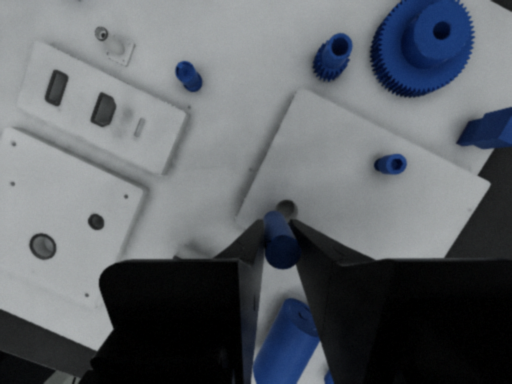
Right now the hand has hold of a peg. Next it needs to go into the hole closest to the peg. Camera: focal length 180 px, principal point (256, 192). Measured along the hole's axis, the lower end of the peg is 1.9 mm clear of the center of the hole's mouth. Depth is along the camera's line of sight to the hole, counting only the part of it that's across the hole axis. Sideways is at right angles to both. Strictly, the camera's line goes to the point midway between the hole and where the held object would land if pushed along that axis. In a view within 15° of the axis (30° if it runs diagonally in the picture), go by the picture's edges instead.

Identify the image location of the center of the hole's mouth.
(286, 211)

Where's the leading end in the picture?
(273, 221)

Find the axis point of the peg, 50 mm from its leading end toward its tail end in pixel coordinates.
(284, 252)

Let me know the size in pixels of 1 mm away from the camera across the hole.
1.4

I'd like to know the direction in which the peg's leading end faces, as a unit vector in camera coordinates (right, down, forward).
[0.00, -0.12, 0.99]

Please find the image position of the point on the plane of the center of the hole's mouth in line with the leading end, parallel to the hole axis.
(273, 220)

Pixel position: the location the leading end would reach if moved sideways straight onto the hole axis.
(286, 212)

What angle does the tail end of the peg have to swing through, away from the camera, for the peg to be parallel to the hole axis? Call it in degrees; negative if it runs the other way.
-1

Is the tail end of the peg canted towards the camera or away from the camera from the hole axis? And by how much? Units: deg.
Away, 1 degree

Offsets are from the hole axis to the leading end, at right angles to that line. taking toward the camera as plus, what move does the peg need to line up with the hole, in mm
+2 mm

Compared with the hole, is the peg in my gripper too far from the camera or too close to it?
It's too far from the camera.

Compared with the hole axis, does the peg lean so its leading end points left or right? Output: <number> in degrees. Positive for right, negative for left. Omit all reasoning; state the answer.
-1
